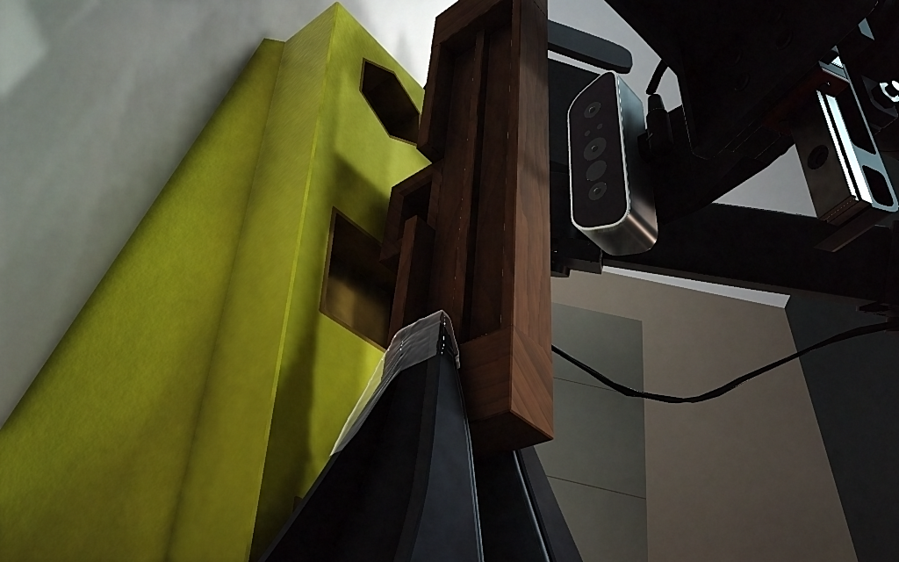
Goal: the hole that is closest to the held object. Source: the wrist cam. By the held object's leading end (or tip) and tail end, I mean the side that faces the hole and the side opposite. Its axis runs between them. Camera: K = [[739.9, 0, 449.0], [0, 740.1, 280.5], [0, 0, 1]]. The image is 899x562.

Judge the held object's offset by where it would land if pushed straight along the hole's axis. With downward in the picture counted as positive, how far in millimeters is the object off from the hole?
-3.7 mm
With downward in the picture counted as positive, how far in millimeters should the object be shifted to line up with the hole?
+3.7 mm
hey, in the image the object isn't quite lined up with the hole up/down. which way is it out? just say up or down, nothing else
up
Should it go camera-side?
Yes.
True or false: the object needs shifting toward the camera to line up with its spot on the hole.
True
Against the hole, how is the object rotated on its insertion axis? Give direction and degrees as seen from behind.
Clockwise 2°
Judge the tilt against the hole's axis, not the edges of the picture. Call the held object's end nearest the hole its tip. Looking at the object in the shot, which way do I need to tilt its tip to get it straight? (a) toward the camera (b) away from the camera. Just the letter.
a
